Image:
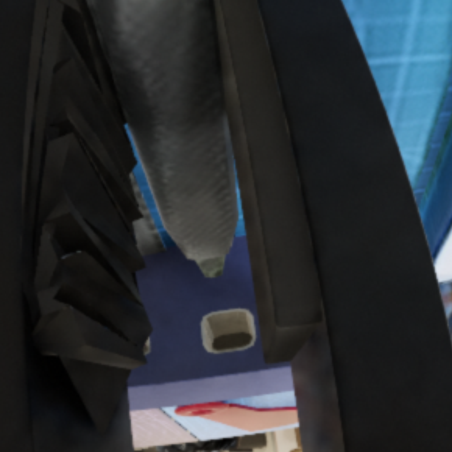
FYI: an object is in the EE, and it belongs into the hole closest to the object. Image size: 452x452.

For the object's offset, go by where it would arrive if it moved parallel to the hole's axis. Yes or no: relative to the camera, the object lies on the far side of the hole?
Yes
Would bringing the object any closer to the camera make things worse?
No
